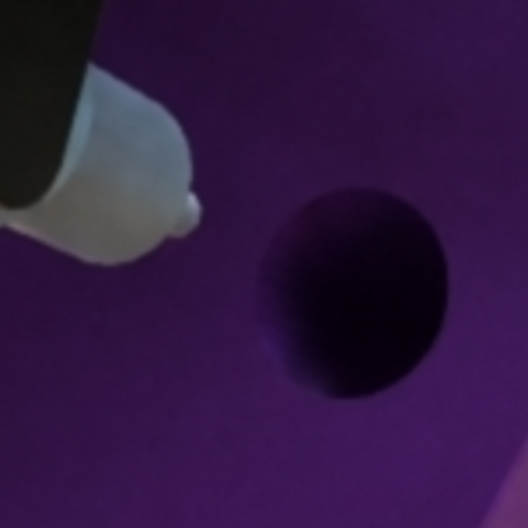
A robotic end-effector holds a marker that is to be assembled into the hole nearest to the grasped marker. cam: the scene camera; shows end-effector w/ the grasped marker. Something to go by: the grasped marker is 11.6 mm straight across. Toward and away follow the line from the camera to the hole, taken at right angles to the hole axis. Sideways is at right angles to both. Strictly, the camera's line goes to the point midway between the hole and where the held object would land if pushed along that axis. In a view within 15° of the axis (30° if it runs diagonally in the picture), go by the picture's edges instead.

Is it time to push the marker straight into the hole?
Yes. It's lined up and straight, so slide it straight in.

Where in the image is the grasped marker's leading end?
(187, 217)

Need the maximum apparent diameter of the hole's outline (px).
214 px

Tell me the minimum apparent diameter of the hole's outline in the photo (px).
190 px

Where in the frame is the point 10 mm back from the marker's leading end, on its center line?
(105, 174)

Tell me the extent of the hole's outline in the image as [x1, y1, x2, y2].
[254, 187, 448, 398]

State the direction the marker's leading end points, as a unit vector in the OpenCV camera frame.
[0.36, 0.03, 0.93]

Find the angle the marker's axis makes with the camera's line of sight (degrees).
29°

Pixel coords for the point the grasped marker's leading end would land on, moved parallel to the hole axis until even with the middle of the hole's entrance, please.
(351, 294)
